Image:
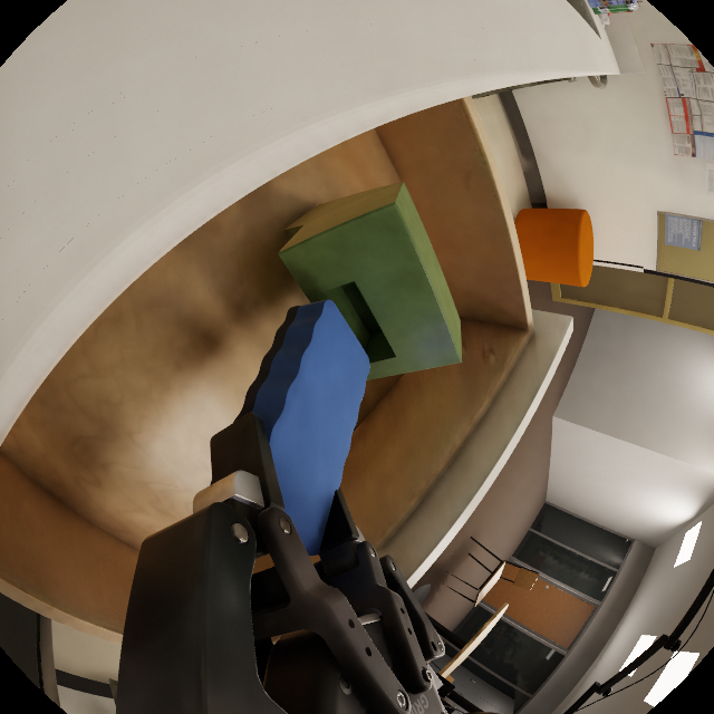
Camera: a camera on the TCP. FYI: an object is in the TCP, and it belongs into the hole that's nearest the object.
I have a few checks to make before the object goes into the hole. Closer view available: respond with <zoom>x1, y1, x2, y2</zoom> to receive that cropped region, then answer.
<zoom>190, 270, 480, 560</zoom>
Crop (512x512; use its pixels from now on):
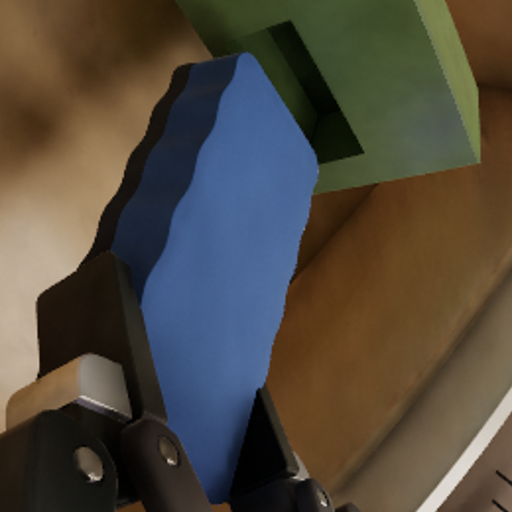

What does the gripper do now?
Swing the object's back end 6.9° towards the camera, pivoting on its leading end. Roll it 4.3° counterclockwise, as seen from its back end. Move the object 10.7 mm right. Then guide it straight in.

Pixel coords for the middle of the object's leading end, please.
x=256, y=112

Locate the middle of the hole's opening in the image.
x=298, y=101

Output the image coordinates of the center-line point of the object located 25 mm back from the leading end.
x=231, y=180

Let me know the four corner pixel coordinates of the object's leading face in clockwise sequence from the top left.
x=185, y=62, x=251, y=47, x=319, y=158, x=259, y=164

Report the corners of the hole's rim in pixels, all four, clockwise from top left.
x=222, y=43, x=290, y=19, x=366, y=155, x=303, y=168

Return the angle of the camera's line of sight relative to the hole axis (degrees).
41.4

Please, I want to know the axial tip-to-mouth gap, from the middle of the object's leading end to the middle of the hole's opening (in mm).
10.7

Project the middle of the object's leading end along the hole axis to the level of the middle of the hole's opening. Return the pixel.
x=265, y=90

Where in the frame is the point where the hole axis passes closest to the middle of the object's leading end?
x=290, y=124

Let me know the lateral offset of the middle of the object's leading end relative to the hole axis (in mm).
10.8
